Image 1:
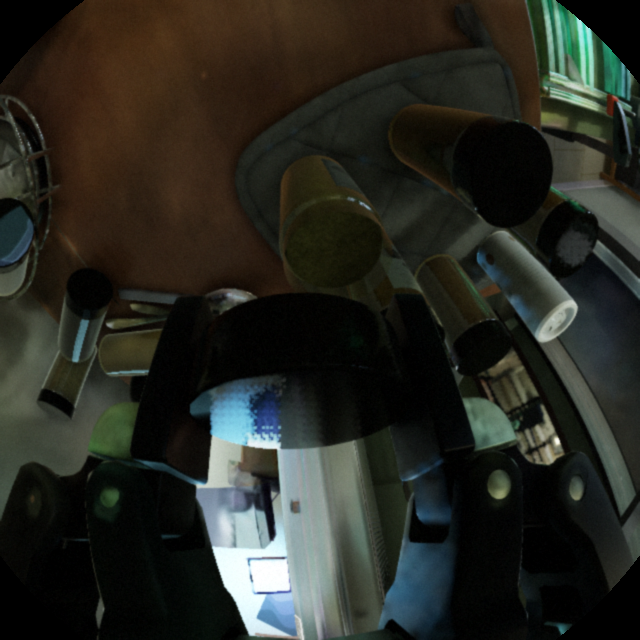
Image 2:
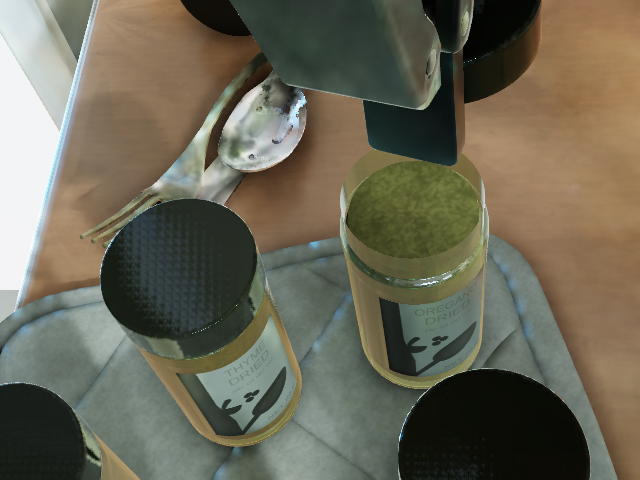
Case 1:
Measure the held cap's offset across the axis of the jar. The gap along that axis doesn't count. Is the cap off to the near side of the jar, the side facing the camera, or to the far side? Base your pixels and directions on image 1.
near
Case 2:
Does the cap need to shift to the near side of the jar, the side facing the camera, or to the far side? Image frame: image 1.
far
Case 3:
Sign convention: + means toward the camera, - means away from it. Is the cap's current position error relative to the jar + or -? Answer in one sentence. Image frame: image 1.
The error is +.
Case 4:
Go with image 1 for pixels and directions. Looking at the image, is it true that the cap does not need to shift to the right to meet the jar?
No
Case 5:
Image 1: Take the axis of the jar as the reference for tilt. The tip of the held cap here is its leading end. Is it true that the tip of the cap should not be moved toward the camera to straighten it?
Yes
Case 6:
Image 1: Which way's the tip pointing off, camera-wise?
Toward the camera.
